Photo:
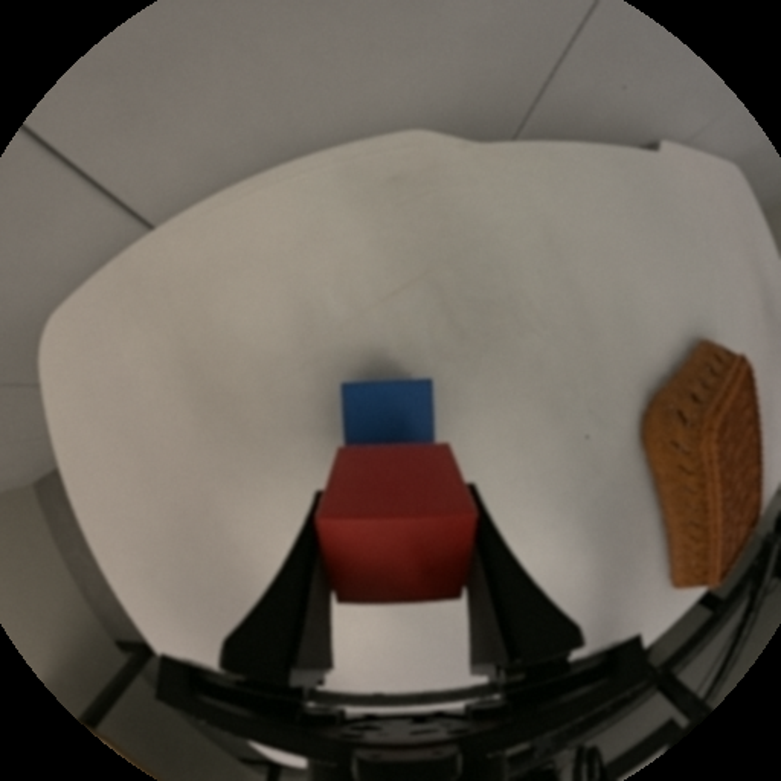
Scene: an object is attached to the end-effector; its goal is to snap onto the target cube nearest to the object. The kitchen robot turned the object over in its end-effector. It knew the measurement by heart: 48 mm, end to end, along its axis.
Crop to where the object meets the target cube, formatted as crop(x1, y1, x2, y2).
crop(240, 310, 530, 600)
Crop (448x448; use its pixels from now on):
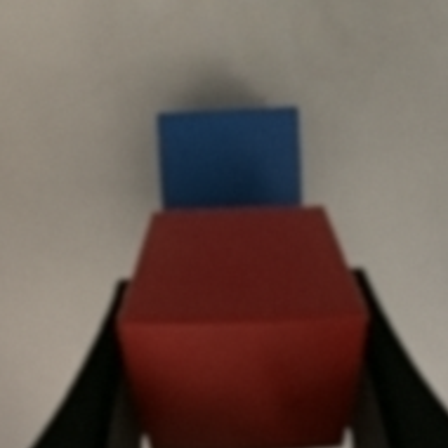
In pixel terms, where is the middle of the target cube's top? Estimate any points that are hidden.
[231, 181]
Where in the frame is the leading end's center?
[240, 276]
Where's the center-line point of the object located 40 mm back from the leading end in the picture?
[244, 373]
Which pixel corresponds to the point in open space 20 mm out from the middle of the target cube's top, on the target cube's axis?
[235, 188]
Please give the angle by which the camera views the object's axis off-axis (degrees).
35°
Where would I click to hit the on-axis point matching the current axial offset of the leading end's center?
[236, 190]
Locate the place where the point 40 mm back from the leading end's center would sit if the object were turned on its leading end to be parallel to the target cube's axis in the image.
[253, 331]
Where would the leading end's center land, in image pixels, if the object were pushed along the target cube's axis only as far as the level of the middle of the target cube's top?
[235, 254]
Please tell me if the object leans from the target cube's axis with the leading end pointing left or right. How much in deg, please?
right, 3°
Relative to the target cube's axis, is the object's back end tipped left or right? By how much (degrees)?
left, 3°
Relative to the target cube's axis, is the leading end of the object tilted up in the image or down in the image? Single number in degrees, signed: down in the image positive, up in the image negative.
-17
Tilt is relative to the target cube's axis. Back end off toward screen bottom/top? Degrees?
Toward screen bottom, 17°
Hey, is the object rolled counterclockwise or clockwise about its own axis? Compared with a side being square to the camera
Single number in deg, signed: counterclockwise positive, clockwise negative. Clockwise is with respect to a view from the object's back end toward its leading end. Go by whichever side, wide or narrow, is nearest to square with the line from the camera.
0
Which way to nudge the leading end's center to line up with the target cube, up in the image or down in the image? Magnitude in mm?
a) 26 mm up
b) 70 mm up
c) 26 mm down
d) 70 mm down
a
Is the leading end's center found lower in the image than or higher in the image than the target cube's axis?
lower
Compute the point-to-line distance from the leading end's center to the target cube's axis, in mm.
26 mm
